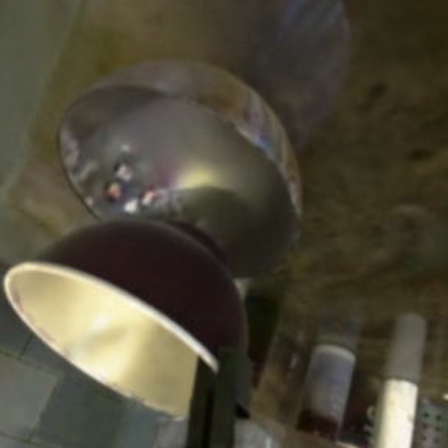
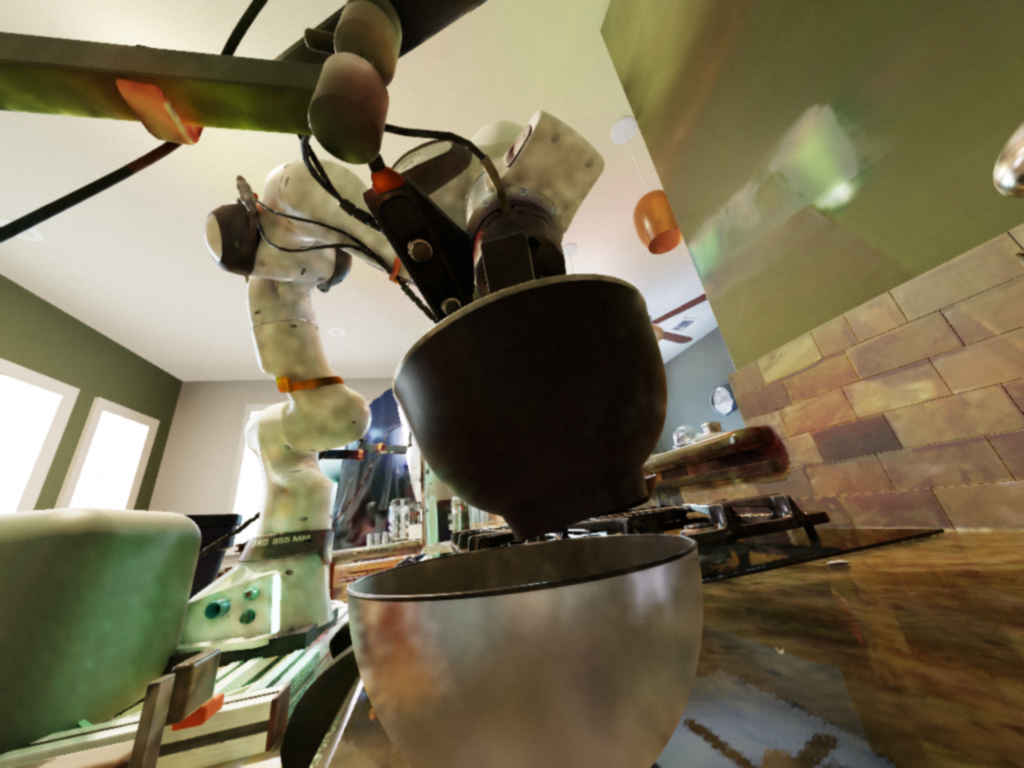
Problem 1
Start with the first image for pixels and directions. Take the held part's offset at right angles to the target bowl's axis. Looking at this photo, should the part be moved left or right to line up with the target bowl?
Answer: It should be moved left.
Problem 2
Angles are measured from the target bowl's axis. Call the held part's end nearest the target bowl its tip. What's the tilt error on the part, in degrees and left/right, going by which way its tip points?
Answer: 8° right
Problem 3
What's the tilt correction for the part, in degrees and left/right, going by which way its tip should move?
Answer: 8° left
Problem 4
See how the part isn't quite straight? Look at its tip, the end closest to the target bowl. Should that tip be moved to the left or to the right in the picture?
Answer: Left
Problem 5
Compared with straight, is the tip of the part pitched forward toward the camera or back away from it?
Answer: The tip is pitched back away from the camera.
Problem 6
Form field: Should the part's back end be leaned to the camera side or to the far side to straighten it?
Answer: The back end should be leaned 8° to the far side.
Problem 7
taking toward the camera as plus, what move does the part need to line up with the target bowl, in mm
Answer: +20.7 mm
